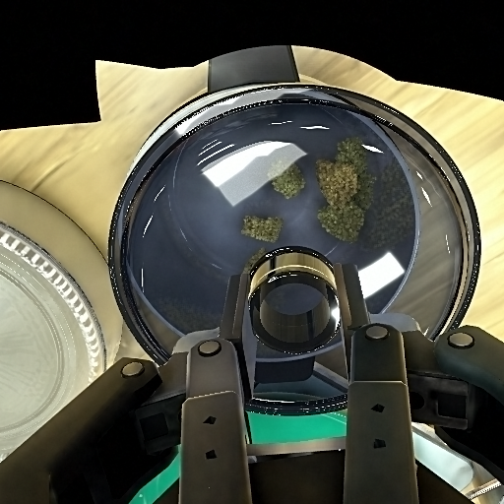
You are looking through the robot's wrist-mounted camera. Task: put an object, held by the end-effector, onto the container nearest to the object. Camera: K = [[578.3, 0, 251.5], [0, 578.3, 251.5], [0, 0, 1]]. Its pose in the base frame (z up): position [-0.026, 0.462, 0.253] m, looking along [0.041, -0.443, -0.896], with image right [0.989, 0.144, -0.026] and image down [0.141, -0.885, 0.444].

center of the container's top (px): (267, 240)
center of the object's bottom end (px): (291, 270)
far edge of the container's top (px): (273, 363)
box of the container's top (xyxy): [116, 84, 421, 362]
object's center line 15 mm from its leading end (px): (293, 292)
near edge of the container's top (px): (261, 84)
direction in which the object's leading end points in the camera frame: [0.03, -0.44, 0.90]
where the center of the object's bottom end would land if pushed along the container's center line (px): (288, 221)
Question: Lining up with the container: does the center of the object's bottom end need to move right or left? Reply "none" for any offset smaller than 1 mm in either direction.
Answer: left
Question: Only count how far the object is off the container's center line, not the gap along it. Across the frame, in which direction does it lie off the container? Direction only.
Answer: right
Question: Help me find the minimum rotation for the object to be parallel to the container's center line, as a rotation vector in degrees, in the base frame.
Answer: [0, 0, 0]
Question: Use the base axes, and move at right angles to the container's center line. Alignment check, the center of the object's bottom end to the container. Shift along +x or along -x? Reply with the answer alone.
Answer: -x
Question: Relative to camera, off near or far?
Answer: Near
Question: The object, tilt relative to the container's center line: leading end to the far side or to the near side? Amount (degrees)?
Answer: 0°
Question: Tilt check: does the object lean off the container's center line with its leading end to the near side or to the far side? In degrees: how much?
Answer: 0°
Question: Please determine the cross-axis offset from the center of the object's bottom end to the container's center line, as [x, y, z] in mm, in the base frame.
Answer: [-6.9, -9.4, 0.0]
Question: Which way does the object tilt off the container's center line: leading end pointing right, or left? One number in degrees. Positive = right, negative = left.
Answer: 0
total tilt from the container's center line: 0°
